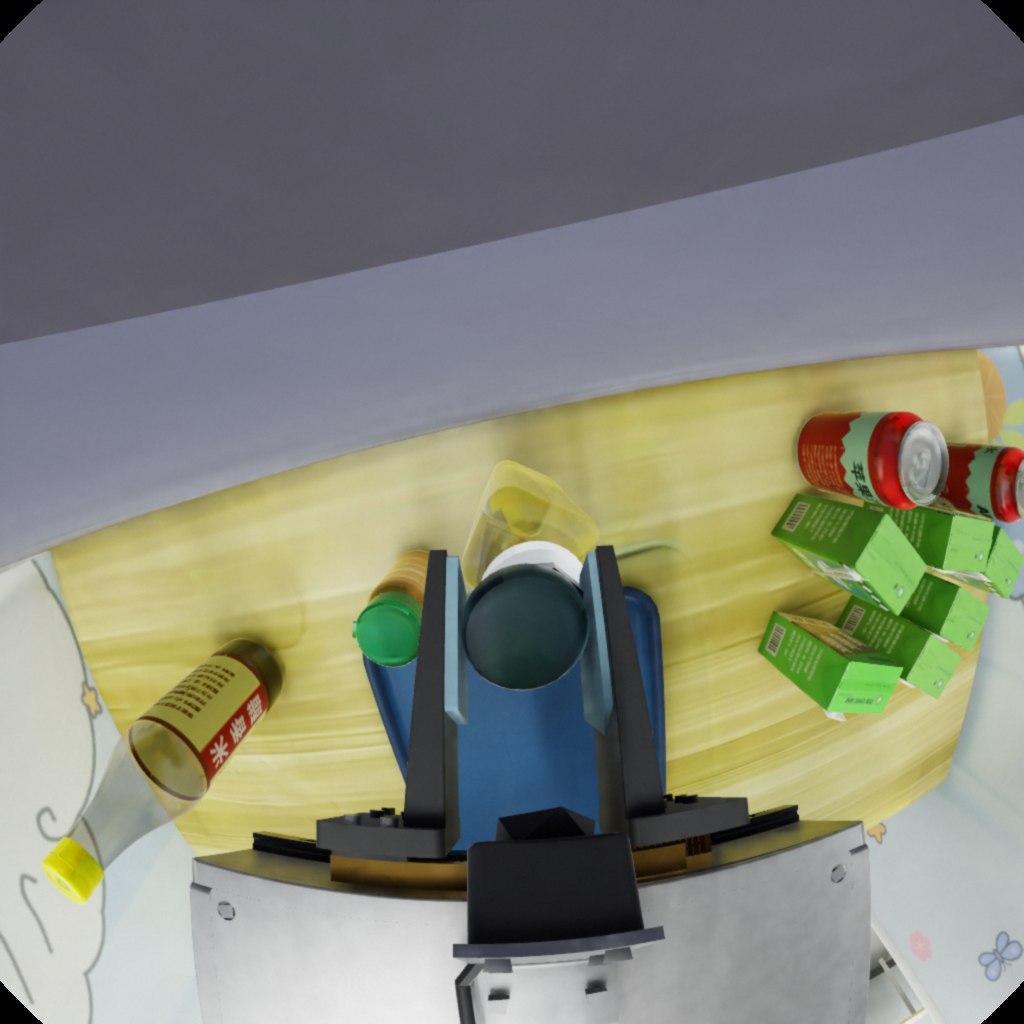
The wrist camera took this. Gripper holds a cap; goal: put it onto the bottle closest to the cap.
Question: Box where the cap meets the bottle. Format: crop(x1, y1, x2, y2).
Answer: crop(420, 520, 650, 750)
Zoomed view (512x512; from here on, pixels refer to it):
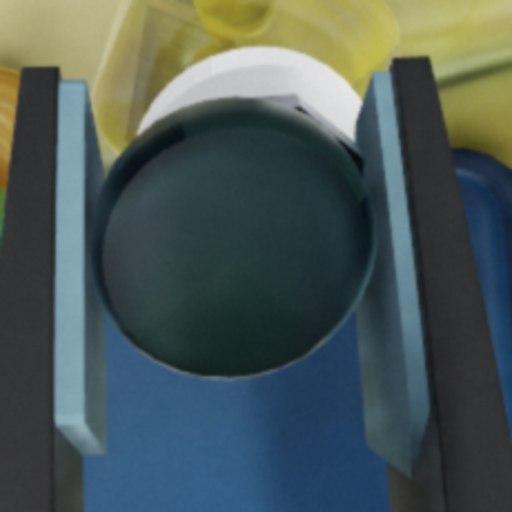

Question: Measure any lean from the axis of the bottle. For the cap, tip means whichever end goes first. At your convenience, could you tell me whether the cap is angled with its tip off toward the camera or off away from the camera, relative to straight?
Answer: Away

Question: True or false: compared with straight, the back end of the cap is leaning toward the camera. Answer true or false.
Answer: true

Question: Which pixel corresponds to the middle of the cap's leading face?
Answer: (230, 230)

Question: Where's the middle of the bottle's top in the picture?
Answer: (263, 210)

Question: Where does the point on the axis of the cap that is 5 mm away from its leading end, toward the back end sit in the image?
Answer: (233, 244)

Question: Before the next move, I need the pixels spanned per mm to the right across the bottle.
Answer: 8.4

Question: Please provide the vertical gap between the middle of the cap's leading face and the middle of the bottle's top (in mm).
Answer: 4 mm

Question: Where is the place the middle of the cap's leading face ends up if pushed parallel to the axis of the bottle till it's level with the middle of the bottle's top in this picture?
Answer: (229, 217)
